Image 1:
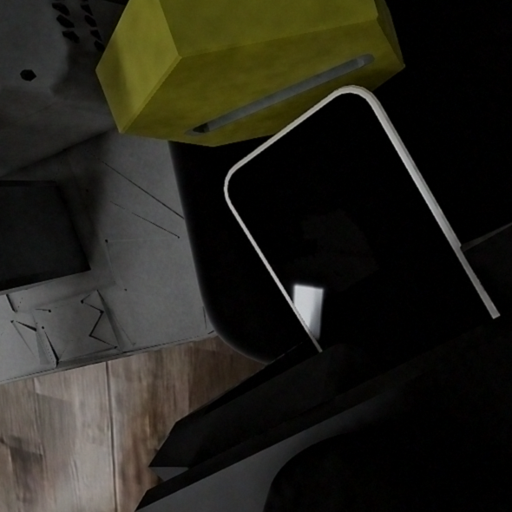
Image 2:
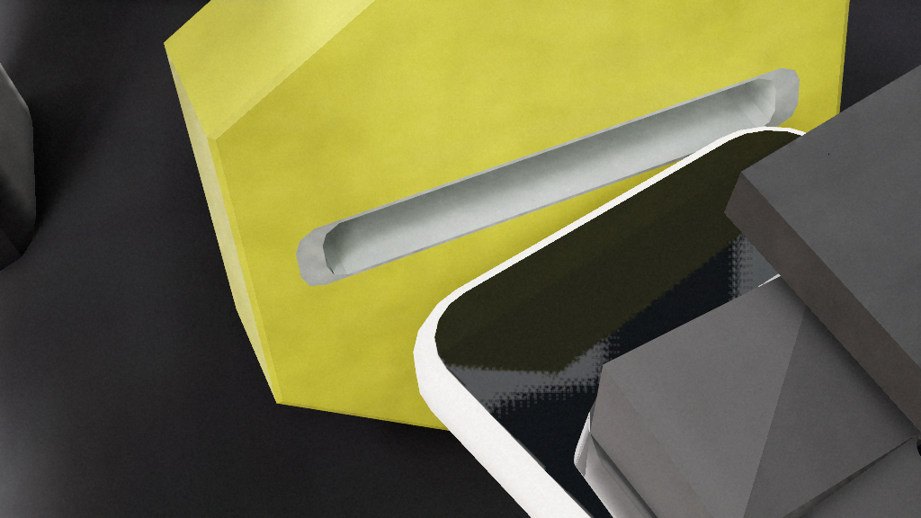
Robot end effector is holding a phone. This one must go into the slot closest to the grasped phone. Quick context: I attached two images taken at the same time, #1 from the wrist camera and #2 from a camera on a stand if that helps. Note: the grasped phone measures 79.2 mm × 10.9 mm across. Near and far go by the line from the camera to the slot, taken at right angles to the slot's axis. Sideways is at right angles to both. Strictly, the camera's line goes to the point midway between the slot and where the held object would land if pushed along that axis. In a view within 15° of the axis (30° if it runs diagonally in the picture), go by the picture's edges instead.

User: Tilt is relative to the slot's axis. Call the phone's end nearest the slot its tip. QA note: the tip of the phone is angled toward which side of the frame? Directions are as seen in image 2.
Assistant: Left
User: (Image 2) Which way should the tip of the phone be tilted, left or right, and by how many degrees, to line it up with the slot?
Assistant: Right, 13 degrees
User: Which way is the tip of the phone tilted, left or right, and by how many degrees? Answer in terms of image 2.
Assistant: Left, 13 degrees
